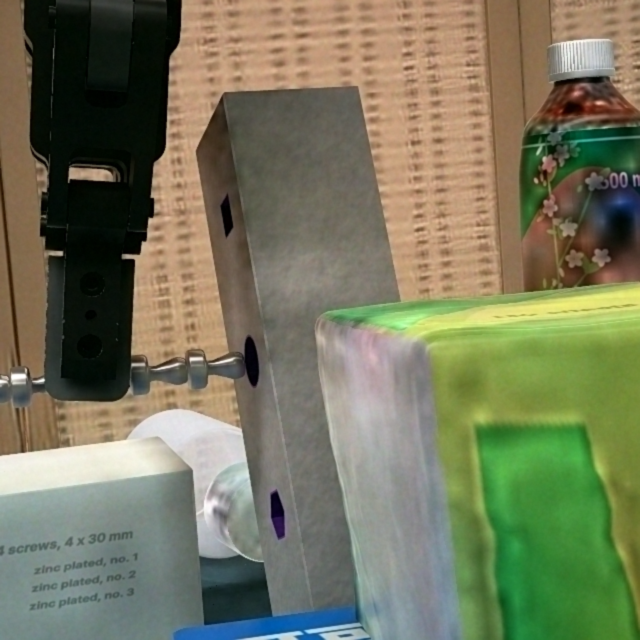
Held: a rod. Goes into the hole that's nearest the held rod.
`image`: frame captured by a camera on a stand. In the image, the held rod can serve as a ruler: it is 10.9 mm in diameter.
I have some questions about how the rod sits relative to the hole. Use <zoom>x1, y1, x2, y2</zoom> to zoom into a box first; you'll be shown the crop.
<zoom>70, 250, 280, 460</zoom>
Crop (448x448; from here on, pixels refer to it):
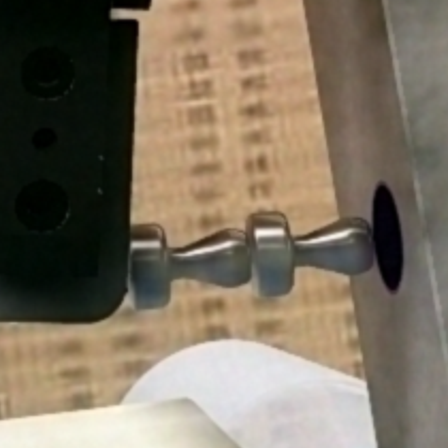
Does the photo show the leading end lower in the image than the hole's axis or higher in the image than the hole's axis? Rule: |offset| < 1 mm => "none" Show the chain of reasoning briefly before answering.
Leading end at [371, 244], hole at [387, 237]
Gap along the axis ≈ 2.3 mm
Pushed straight in, it lands at [388, 242]
Its miss has a component of 4.5 px down in the image
Scale that way ≈ 7.69 px/mm
Offset = 4.5 / 7.69 = 0.6 mm
=> none
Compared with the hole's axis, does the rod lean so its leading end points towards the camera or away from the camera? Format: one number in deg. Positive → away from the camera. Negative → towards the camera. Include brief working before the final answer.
If it were straight, the rod would be seen about 75° from end-on
It's seen about 82° from end-on
Its rear end leans 82 - 75 = 7° away from the camera, so its leading end points towards the camera
=> -7
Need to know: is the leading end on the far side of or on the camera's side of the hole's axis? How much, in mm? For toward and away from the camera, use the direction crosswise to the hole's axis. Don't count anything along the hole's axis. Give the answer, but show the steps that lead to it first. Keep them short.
Leading end at [371, 244], hole at [387, 237]
Gap along the axis ≈ 2.3 mm
Pushed straight in, it lands at [388, 242]
Its miss has a component of 0.7 px towards the camera
Scale that way ≈ 1.99 px/mm
Offset = 0.7 / 1.99 = 0.4 mm
=> 0.4 mm to the camera's side
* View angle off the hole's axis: 75°
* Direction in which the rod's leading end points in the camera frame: [0.97, -0.09, 0.20]
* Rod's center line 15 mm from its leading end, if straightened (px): [258, 256]
